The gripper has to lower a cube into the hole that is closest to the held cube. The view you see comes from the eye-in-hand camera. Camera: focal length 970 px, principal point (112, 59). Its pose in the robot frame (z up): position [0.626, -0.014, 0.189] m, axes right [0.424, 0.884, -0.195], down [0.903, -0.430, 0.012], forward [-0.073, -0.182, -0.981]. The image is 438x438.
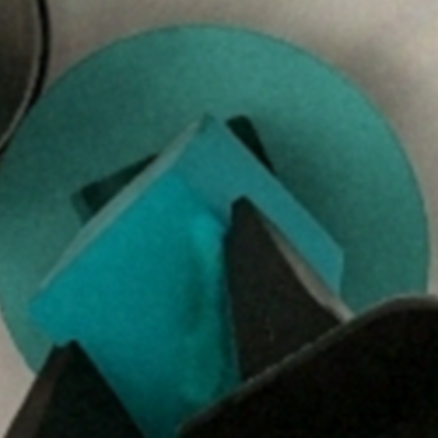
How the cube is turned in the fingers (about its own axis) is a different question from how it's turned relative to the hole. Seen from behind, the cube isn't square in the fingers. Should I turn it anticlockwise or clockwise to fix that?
clockwise
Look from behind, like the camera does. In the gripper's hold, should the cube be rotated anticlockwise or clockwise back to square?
It should be rotated clockwise by 6 degrees.
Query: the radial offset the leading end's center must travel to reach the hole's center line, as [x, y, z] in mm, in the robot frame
[1.2, -4.3, 0.0]
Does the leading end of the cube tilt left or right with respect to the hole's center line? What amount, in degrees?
7° right
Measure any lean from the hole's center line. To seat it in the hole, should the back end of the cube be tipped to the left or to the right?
right
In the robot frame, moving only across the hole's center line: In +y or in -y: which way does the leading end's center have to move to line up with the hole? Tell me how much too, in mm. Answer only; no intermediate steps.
4.3 mm -y
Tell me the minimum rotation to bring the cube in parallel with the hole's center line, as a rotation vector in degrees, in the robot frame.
[-9, -4, 0]
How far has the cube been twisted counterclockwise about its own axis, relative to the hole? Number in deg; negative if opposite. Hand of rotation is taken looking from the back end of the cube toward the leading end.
18
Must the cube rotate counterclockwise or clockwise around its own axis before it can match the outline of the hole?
clockwise
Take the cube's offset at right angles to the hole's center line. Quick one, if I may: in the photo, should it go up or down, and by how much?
Down, 3.0 mm
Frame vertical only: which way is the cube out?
Toward the top
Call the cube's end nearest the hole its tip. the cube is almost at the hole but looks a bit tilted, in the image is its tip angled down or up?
its tip is angled up.
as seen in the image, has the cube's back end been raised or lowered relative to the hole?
it's been lowered.
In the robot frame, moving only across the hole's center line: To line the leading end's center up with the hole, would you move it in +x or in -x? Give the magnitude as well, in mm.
1.2 mm +x
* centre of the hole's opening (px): (198, 246)
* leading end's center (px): (210, 240)
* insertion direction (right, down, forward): [0.20, -0.01, 0.98]
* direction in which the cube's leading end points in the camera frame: [0.30, -0.15, 0.94]
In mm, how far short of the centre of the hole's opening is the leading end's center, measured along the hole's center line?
Hard to tell when looking along the axis: probably 0 to 20 mm. A side view would settle it.
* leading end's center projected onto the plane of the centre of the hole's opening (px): (214, 232)
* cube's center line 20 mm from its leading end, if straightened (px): (199, 262)
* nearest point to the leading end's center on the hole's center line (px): (193, 254)
